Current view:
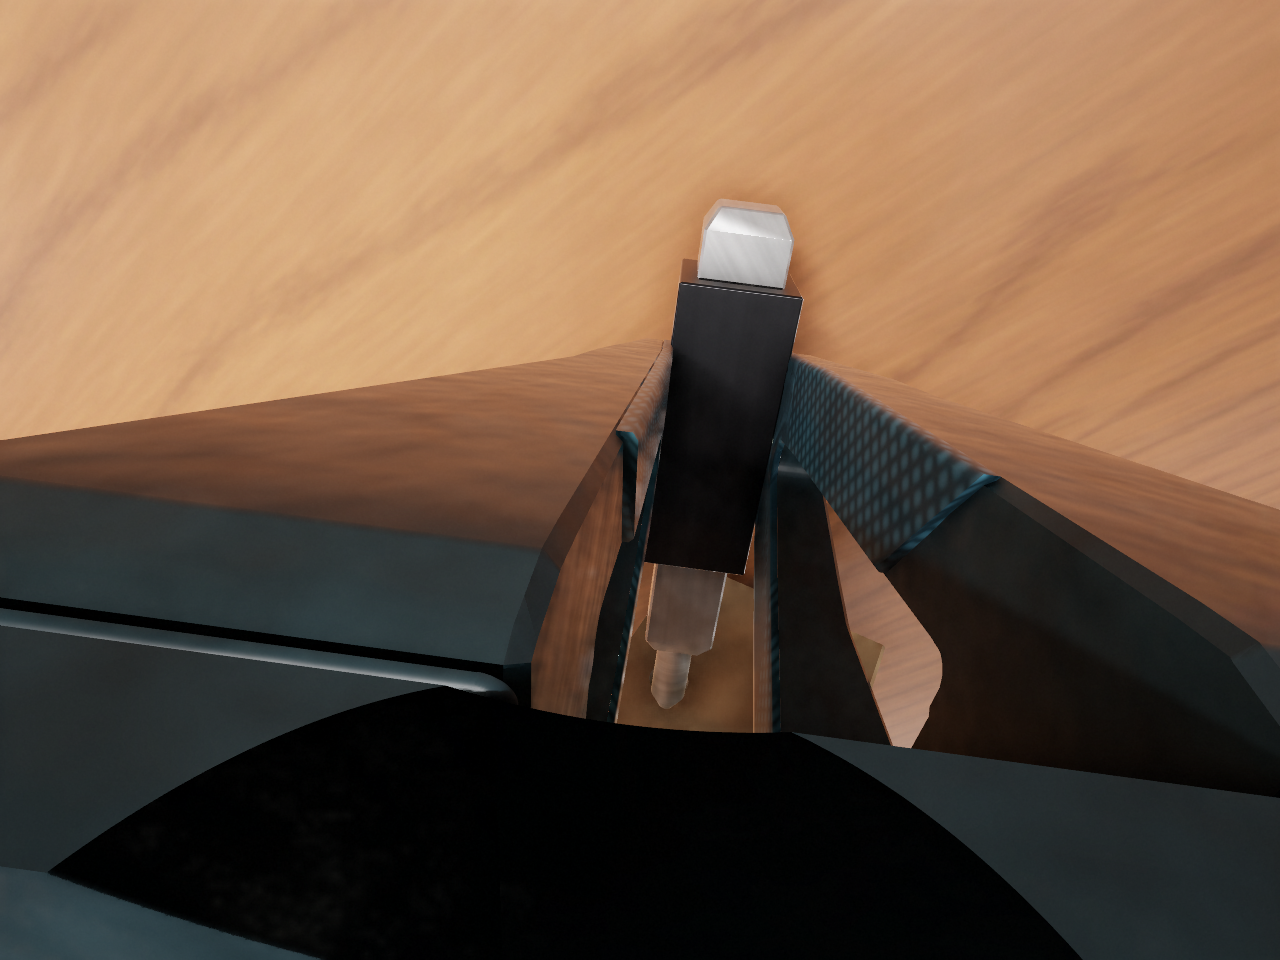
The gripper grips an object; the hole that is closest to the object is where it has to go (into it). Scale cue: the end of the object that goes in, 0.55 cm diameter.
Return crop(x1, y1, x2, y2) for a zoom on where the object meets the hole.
crop(510, 580, 750, 820)
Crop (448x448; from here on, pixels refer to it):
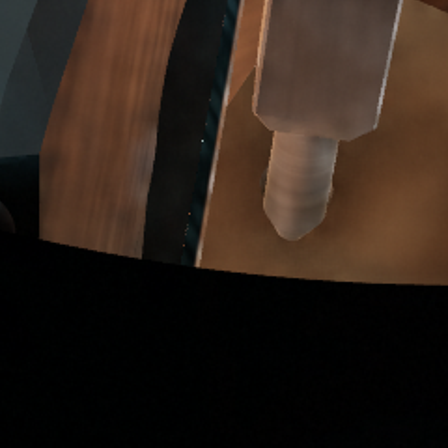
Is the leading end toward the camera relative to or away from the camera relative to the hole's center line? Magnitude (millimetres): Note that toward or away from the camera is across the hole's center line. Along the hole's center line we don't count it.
toward, 6.4 mm
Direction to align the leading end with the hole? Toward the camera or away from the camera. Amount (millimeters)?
away, 6.4 mm
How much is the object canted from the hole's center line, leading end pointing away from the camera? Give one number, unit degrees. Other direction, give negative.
-12
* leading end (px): [290, 232]
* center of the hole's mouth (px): [296, 186]
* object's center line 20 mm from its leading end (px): [320, 52]
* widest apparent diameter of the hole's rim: 74 px
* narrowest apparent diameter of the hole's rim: 61 px
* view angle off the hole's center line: 36°
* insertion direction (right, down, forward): [-0.09, 0.77, 0.64]
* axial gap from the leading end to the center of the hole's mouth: 2.1 mm
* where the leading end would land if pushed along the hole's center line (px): [287, 245]
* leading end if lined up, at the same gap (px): [299, 172]
